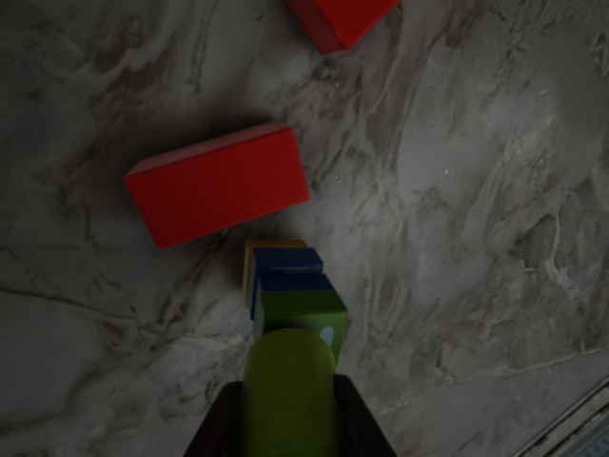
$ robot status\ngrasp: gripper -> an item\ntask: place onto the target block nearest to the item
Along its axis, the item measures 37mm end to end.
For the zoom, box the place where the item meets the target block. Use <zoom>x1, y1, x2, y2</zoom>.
<zoom>220, 257, 420, 457</zoom>
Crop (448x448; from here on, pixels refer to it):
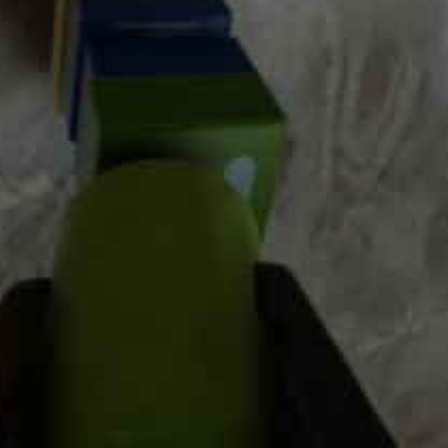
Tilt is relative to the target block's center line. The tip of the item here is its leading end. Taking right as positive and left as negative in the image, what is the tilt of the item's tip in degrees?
11°
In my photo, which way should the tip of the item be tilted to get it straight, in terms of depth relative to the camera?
Toward the camera
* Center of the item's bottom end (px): [157, 236]
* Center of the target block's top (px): [187, 204]
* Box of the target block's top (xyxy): [86, 118, 291, 288]
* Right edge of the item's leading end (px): [254, 213]
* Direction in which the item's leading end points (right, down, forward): [-0.05, -0.37, 0.93]
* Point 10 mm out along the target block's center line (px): [205, 253]
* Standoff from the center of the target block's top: 5 mm
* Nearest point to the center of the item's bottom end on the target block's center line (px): [196, 229]
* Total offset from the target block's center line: 6 mm
